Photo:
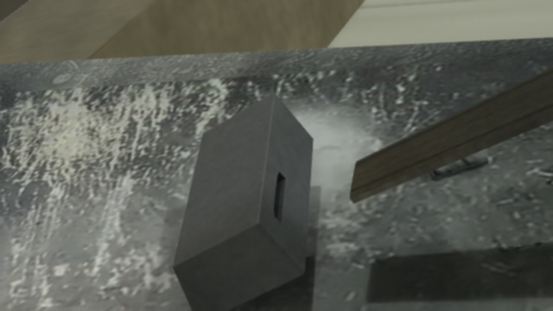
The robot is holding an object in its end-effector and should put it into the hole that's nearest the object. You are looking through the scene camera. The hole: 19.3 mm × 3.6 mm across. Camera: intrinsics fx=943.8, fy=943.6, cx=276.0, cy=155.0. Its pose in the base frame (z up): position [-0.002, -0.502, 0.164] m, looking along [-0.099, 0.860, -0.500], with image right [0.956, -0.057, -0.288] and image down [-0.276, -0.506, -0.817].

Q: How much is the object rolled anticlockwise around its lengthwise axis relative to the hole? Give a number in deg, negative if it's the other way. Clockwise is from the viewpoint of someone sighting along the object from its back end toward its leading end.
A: -6
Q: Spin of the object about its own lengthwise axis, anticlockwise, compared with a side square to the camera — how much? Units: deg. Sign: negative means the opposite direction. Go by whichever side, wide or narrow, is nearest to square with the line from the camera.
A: 29
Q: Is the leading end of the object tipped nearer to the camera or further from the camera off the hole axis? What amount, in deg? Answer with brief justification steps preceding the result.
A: Leading end at (354, 181)
50 mm back along its center line: (530, 100)
If it were straight, that would be at (528, 93)
The difference has a component of 1.3 px nearer to the camera
At about 0.65 px/mm, that's 1.3 / 0.65 = 2.0 mm
Its back end leans asin(2.0 / 50) = 2° that way, so its leading end points further from the camera
Answer: 2 degrees further
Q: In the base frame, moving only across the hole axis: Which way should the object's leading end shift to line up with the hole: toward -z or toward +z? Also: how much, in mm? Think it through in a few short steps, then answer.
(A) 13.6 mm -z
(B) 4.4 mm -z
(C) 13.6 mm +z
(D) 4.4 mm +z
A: Move toward the bottom of the picture ≈ -5.7 mm, along [0.20, -0.52, -0.83]
Move further from the camera ≈ 0.7 mm, along [0.31, 0.84, -0.45]
z: -5.7 × -0.83 + 0.7 × -0.45 = 4.4 mm
Answer: D
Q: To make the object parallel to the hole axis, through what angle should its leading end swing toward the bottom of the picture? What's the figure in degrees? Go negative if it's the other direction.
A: 2
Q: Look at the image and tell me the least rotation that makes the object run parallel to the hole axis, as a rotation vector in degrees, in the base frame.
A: [-1, -1, 3]
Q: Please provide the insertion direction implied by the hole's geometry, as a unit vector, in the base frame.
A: [-0.93, 0.17, -0.32]
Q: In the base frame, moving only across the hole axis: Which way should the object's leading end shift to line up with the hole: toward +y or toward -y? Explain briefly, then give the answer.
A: Move toward the bottom of the picture ≈ -5.7 mm, along [0.20, -0.52, -0.83]
Move further from the camera ≈ 0.7 mm, along [0.31, 0.84, -0.45]
y: -5.7 × -0.52 + 0.7 × 0.84 = 3.6 mm
Answer: +y
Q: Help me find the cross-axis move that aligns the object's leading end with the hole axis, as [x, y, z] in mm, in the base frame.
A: [-0.9, 3.6, 4.5]
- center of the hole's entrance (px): (279, 195)
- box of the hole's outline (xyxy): [273, 171, 285, 223]
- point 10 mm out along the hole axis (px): (309, 180)
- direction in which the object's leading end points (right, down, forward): [-0.81, 0.40, 0.44]
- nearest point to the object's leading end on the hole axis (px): (345, 161)
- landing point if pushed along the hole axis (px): (288, 215)
